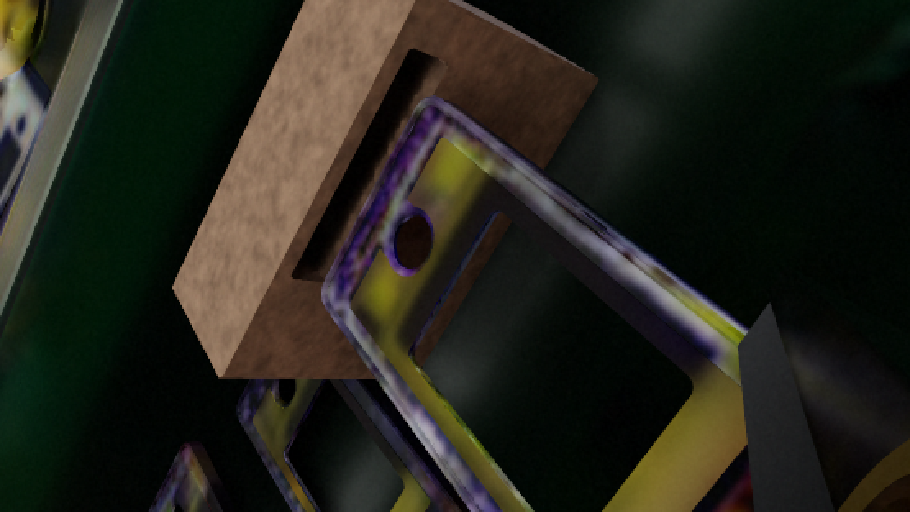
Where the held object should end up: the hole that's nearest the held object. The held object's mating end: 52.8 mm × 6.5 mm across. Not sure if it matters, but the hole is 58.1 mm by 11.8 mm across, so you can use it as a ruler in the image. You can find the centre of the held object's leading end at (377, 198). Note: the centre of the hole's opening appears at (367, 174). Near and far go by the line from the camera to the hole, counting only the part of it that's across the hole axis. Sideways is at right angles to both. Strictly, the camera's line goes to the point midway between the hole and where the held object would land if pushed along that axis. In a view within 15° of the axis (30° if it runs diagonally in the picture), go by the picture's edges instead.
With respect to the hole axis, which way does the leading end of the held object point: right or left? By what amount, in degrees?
0.3 degrees right

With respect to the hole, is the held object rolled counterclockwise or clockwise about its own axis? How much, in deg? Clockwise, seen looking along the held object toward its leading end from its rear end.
0.6 degrees counterclockwise

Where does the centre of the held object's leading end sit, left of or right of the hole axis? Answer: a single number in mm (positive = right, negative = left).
-2

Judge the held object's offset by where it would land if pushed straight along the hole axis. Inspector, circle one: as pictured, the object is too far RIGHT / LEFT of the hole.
Left

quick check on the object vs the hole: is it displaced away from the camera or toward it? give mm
away from the camera, 2 mm

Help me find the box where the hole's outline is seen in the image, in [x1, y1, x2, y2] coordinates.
[289, 46, 450, 283]

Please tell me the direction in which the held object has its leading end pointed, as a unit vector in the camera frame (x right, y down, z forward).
[-0.51, -0.53, 0.68]

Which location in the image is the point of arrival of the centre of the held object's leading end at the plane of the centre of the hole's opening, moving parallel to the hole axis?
(364, 184)

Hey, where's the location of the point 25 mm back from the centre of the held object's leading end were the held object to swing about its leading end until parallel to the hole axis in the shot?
(441, 266)
